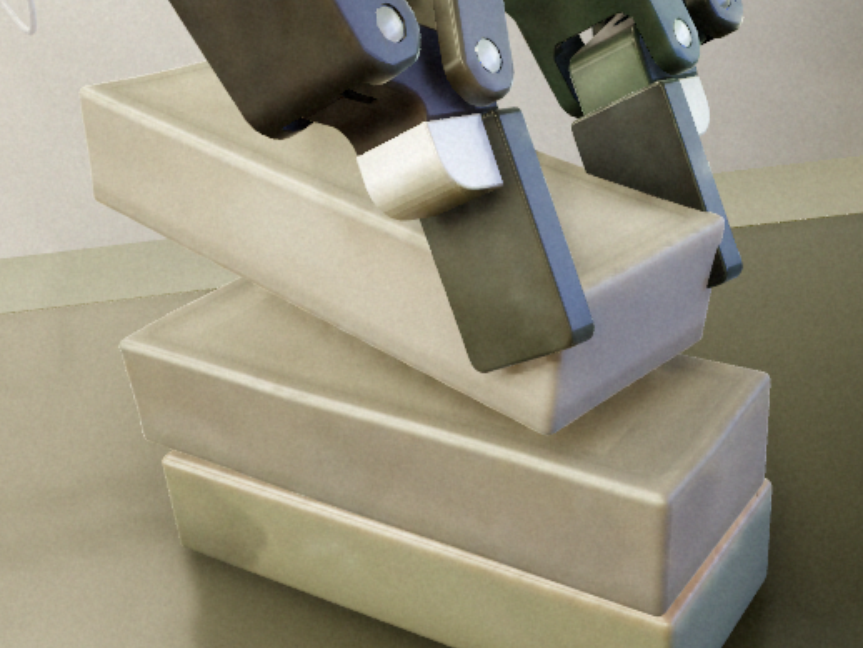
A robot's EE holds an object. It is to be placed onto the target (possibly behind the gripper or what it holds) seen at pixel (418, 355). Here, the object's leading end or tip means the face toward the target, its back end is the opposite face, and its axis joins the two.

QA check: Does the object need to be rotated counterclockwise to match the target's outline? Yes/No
Yes

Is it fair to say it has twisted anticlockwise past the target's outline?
No

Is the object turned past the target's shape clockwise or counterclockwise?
clockwise

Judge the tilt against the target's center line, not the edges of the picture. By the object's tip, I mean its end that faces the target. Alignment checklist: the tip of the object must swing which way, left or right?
right

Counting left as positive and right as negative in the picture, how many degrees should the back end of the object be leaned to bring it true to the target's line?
7°

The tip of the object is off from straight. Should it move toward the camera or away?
toward

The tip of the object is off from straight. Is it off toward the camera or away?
away

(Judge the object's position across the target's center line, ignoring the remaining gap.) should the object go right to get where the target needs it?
yes

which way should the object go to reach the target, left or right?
right

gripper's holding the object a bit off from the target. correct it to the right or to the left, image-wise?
to the right

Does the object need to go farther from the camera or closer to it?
Closer to the camera, by 9.9 mm.
